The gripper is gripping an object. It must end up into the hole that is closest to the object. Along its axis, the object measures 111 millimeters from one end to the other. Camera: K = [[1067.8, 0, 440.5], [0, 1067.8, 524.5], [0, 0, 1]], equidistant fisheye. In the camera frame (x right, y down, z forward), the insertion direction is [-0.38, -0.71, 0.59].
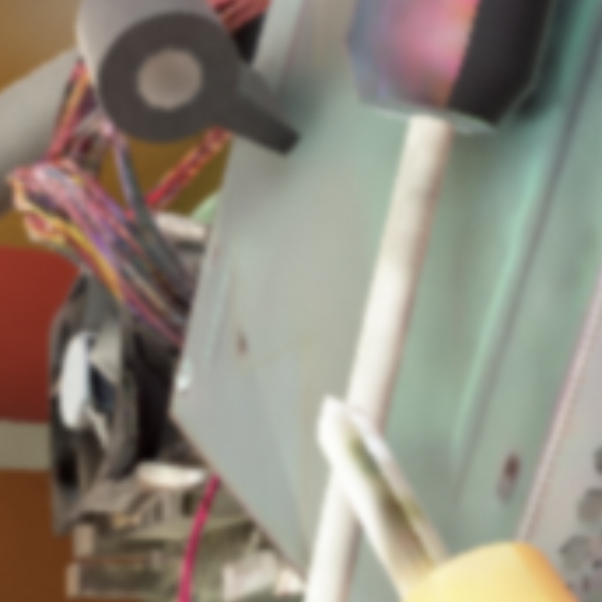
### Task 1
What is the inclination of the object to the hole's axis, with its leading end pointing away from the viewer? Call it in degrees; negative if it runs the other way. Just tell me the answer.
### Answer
-1
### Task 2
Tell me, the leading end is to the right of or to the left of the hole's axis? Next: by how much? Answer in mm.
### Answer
0.3 mm right
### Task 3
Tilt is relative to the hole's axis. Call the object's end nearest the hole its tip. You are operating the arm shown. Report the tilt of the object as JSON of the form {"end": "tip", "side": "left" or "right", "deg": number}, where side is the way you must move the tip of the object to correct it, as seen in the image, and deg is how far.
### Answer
{"end": "tip", "side": "right", "deg": 2}
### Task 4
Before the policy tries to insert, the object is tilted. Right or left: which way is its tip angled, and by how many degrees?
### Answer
Left, 2 degrees
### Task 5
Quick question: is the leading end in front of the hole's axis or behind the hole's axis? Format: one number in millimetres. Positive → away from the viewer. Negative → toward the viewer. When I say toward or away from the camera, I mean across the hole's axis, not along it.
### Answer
6.4
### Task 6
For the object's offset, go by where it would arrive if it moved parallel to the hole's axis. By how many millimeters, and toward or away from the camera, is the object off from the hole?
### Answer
6.4 mm away from the camera.
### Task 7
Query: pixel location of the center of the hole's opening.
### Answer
(169, 79)
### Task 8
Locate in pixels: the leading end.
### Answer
(326, 396)
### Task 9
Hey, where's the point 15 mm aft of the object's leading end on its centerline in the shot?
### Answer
(381, 495)
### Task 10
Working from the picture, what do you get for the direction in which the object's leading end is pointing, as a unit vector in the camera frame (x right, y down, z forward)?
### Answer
[-0.42, -0.70, 0.58]
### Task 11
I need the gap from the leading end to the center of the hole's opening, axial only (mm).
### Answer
69.7
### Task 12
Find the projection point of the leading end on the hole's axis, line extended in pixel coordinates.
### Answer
(303, 356)
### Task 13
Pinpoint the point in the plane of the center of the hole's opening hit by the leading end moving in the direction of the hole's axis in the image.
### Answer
(187, 111)
